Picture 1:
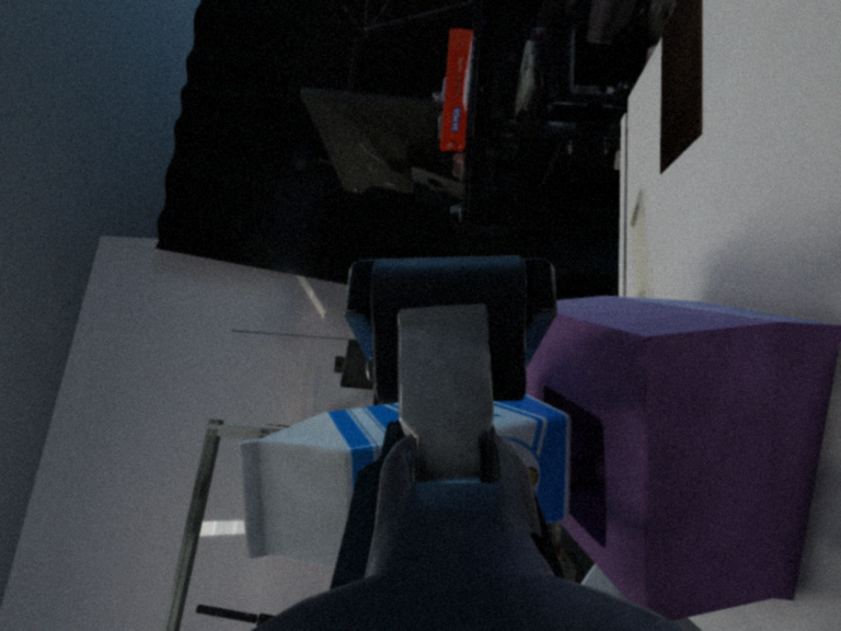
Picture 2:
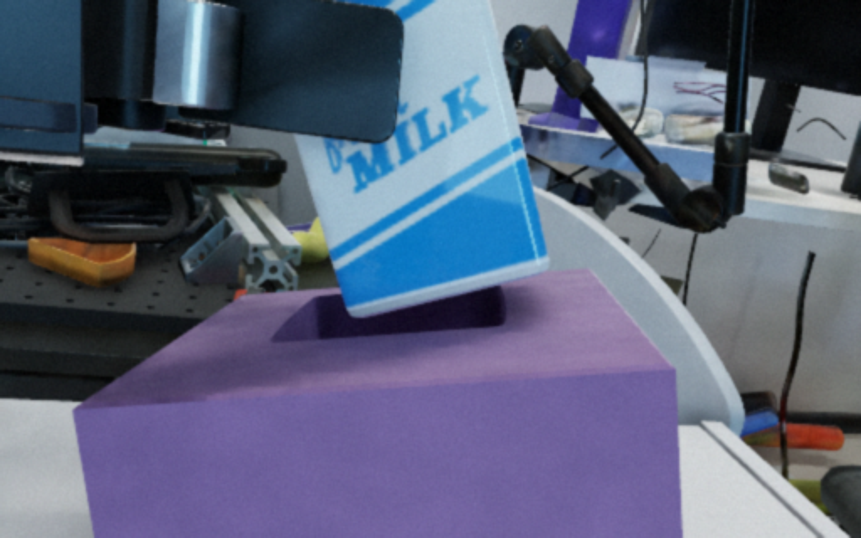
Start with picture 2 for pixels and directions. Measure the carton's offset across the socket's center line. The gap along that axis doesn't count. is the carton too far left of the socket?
no
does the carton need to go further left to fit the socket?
yes
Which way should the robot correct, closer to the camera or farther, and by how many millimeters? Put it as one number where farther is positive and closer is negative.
+1.7 mm
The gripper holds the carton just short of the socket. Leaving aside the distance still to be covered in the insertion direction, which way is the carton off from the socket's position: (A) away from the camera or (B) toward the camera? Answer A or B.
B
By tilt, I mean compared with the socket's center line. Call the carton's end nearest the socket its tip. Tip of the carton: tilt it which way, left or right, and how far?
10° to the left
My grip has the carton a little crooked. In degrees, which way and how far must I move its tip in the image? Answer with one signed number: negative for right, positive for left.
10°
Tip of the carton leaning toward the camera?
No
